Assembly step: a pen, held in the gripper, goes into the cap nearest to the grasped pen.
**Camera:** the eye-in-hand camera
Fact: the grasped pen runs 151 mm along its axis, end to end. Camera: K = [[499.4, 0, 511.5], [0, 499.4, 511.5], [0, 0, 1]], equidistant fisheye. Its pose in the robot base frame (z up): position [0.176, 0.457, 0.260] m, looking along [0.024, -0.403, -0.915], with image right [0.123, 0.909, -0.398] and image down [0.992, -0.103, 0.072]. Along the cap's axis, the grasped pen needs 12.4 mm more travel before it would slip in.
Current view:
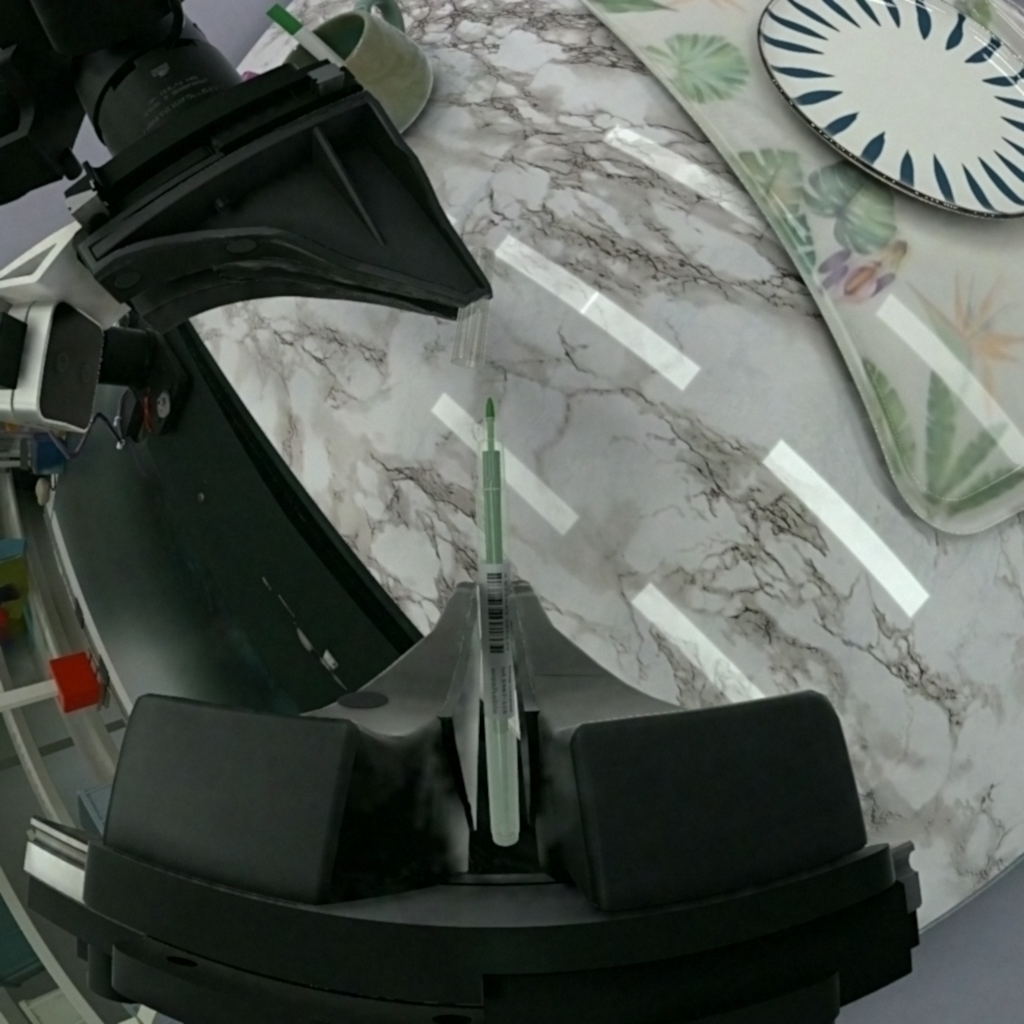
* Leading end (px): (489, 397)
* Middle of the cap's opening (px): (466, 363)

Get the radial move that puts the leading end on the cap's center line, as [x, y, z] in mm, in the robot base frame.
[-1.8, -11.8, -4.9]

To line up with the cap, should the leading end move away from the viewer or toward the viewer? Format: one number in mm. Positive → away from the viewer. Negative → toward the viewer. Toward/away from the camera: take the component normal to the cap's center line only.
10.0

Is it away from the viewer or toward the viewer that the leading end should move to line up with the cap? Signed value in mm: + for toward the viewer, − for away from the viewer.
-10.0
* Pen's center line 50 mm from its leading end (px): (494, 567)
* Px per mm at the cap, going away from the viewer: 0.9
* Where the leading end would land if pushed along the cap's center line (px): (494, 357)
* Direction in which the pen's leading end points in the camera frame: [-0.03, -1.00, -0.06]

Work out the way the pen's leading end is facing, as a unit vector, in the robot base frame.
[-0.99, 0.10, 0.00]
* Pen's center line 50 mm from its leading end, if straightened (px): (471, 567)
